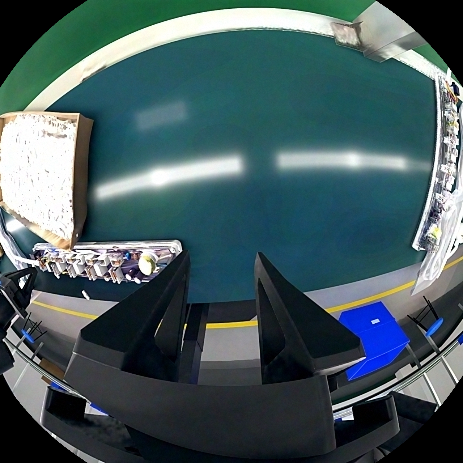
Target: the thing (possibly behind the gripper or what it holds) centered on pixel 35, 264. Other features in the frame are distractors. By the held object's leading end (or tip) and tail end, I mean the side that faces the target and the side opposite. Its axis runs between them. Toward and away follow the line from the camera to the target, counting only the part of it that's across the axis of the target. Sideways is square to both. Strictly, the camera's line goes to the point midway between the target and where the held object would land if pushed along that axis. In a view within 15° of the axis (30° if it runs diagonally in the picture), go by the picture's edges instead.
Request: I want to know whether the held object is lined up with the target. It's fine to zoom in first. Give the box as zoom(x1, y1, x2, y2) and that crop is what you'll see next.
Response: zoom(0, 200, 100, 300)
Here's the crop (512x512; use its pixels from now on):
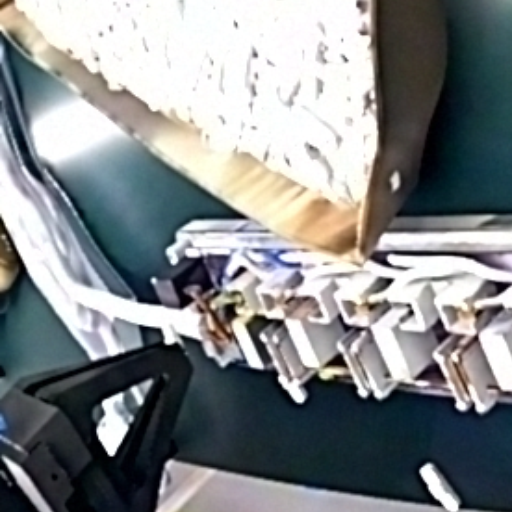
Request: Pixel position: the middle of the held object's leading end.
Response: [178, 342]
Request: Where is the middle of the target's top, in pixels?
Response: [183, 329]
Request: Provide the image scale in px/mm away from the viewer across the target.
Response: 0.8
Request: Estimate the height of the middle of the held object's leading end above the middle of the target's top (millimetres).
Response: 4.5 mm
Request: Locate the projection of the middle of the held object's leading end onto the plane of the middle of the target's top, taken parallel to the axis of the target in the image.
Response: [185, 336]
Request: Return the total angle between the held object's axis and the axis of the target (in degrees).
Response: 1°
